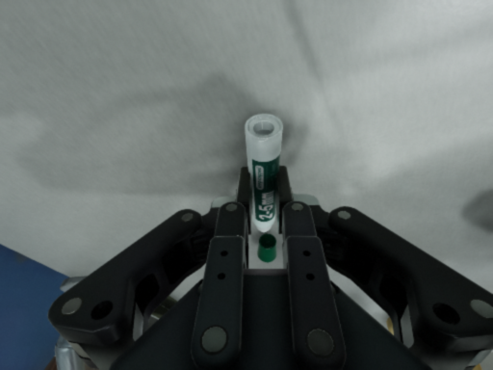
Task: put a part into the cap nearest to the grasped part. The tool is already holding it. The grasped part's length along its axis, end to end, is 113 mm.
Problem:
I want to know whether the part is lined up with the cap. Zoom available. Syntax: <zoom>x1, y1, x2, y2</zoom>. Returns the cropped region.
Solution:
<zoom>220, 190, 320, 290</zoom>
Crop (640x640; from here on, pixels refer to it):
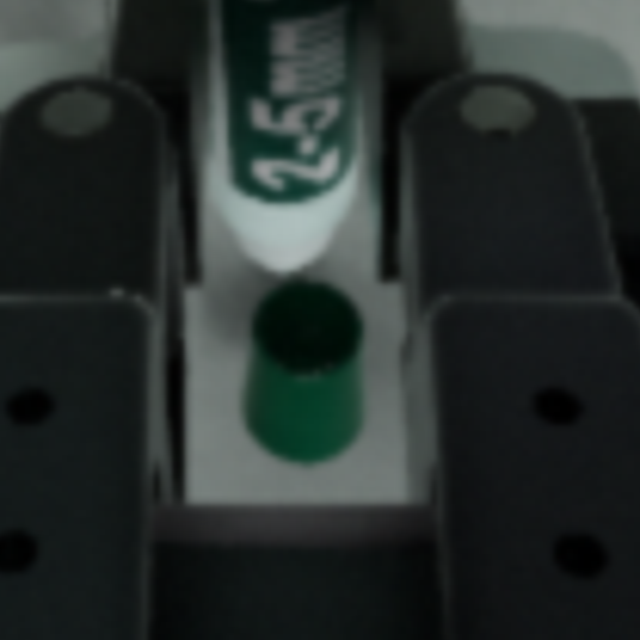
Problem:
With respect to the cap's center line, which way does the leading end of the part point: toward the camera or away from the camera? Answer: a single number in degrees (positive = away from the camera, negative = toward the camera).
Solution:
5.9
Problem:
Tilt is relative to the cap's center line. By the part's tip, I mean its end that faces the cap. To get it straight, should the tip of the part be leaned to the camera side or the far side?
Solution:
Lean it 5.9° to the camera side.
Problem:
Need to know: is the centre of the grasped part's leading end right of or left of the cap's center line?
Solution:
left
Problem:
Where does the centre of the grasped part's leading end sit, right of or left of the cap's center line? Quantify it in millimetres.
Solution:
2.7 mm left
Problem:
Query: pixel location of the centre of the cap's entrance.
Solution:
(307, 327)
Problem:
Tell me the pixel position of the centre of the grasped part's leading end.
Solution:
(289, 261)
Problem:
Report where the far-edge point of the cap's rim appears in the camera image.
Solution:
(308, 285)
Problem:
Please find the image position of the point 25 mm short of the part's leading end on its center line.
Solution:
(289, 168)
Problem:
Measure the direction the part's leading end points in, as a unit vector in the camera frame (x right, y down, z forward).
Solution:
[0.06, 0.59, 0.81]
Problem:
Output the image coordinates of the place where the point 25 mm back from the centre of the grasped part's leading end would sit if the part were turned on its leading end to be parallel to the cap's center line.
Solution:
(292, 149)
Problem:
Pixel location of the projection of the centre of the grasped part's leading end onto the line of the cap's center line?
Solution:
(310, 261)
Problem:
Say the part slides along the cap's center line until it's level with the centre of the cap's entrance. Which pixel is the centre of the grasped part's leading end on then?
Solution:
(287, 327)
